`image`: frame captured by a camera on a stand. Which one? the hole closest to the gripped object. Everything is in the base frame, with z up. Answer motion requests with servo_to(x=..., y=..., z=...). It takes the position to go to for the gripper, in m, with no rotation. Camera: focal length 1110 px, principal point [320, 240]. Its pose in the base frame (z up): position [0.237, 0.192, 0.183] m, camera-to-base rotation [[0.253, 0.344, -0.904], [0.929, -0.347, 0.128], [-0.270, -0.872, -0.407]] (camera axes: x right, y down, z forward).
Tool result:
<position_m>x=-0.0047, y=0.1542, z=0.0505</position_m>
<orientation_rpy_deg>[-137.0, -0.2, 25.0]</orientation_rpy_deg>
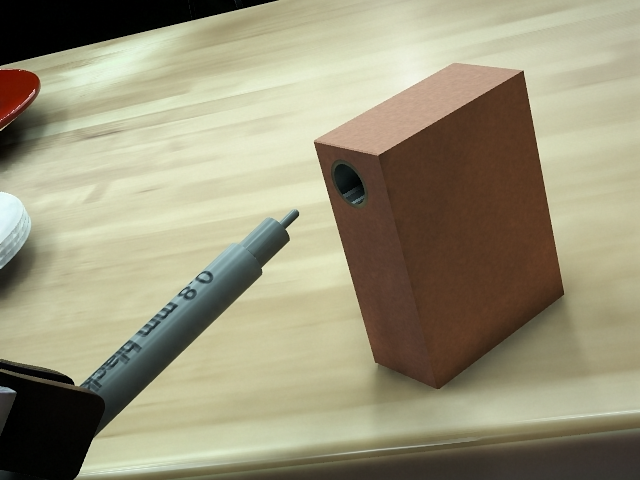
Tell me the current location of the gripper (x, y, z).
x=-0.0047, y=0.1542, z=0.0505

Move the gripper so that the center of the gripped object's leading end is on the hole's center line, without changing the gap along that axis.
servo_to(x=-0.0061, y=0.1536, z=0.0487)
